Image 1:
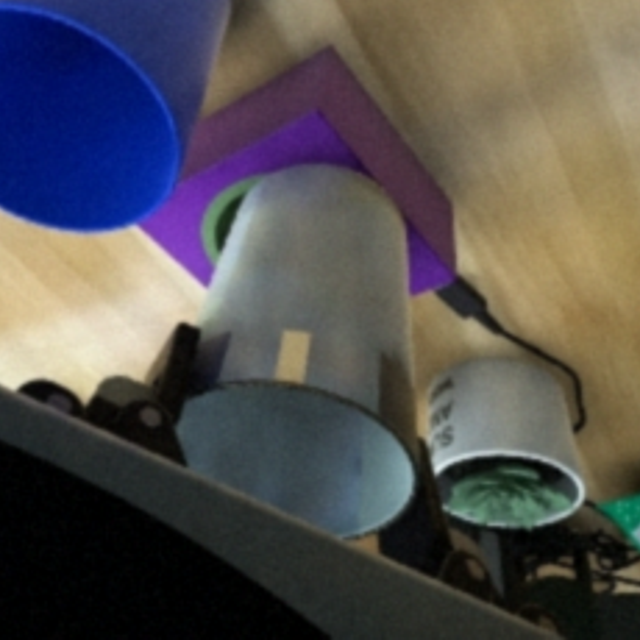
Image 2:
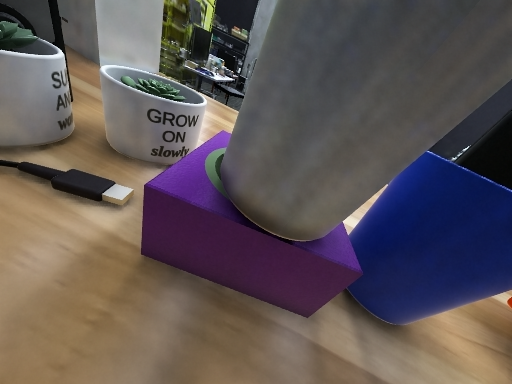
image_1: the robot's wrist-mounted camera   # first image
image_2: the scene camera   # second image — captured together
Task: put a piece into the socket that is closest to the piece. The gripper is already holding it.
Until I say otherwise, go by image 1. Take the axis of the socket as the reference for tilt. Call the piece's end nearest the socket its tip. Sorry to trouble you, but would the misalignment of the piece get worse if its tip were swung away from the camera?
Yes

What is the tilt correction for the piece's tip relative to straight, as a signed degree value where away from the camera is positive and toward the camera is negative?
-5°

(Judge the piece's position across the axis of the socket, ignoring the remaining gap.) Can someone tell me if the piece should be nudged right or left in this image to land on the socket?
It should be nudged left.

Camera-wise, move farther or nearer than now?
Farther

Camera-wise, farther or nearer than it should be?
Nearer
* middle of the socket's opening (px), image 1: [295, 247]
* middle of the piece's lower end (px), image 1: [321, 229]
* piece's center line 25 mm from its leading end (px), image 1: [313, 274]
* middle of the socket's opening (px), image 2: [268, 178]
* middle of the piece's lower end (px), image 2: [276, 191]
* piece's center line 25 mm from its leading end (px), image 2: [302, 153]
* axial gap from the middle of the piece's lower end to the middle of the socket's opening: 3 mm
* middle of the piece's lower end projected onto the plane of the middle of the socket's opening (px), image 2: [274, 196]
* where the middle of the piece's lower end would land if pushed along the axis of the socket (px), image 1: [322, 223]

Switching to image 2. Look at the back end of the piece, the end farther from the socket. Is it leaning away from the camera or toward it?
Toward it

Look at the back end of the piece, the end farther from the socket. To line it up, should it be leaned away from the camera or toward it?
Away
